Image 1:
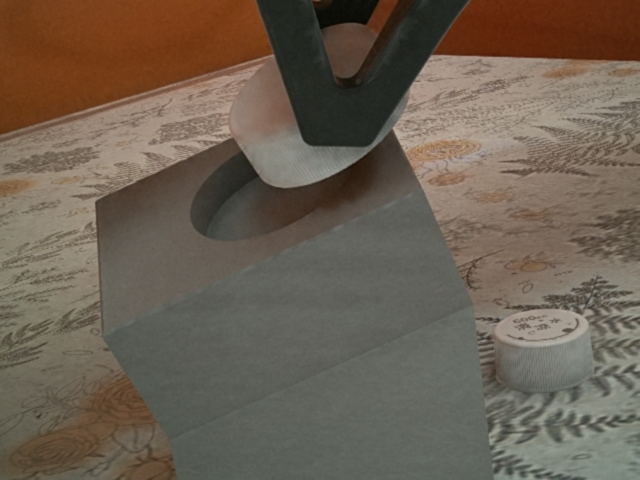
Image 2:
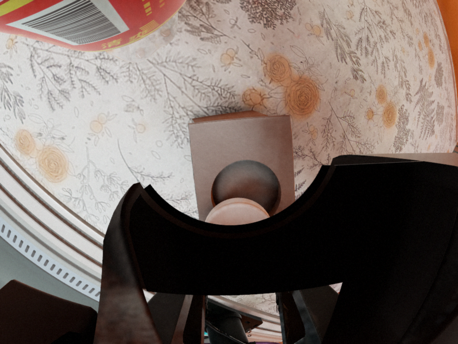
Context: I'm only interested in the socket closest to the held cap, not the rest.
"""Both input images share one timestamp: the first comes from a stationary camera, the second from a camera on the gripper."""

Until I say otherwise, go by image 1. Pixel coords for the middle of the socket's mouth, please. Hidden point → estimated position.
(271, 181)

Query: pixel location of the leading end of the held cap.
(332, 125)

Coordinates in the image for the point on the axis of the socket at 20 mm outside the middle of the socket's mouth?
(236, 111)

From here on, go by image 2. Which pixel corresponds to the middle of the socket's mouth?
(246, 195)

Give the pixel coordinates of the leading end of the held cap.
(238, 231)

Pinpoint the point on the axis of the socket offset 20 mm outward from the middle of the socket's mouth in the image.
(249, 205)

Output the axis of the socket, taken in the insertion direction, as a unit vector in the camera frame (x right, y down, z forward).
[0.01, -0.15, 0.99]

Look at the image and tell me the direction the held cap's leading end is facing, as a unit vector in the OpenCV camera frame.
[0.02, -0.01, 1.00]

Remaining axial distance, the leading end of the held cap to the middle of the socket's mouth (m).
0.0101 m

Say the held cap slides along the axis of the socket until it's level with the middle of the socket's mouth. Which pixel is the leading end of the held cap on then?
(237, 224)

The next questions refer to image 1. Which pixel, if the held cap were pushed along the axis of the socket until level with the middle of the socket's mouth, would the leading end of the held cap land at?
(349, 161)

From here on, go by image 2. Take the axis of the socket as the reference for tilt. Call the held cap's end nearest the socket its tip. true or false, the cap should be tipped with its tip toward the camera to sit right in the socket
true

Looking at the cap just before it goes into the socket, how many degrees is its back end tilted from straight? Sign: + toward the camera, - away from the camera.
+8.4°

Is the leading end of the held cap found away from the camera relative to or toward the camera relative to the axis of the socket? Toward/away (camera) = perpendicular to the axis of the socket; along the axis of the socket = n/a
away

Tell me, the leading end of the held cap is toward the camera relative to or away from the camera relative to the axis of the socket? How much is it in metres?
0.0180 m away
